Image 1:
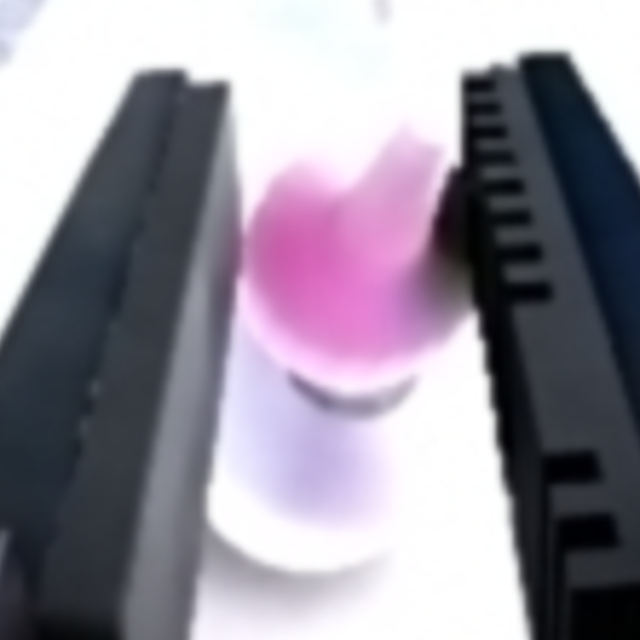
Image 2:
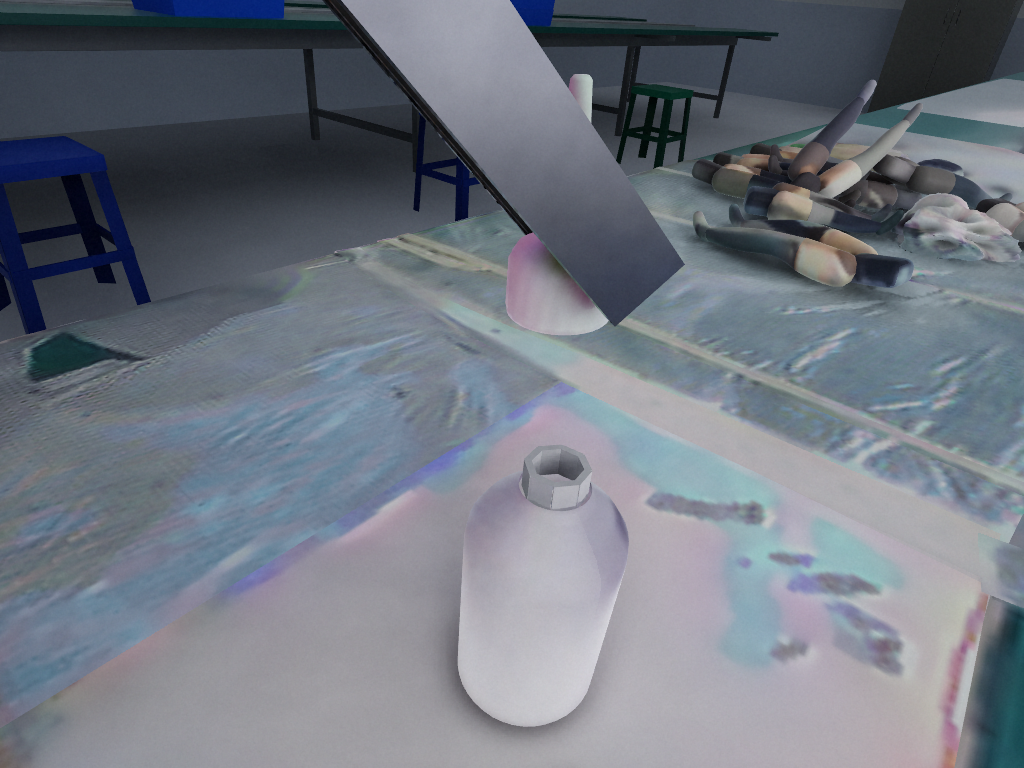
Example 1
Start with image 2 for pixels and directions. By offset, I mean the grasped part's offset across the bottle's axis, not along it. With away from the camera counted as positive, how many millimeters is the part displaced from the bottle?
-1.0 mm
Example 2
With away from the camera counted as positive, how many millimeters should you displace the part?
1.0 mm
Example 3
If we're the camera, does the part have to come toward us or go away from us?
away from us
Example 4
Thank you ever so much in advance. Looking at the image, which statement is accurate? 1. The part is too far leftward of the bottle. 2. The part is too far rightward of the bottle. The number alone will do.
1
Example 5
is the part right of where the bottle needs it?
no
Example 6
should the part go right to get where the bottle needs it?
yes
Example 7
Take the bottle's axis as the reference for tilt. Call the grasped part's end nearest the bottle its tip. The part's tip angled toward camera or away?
away
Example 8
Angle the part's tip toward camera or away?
toward
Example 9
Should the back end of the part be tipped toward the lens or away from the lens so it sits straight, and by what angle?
Away from the lens, 6°
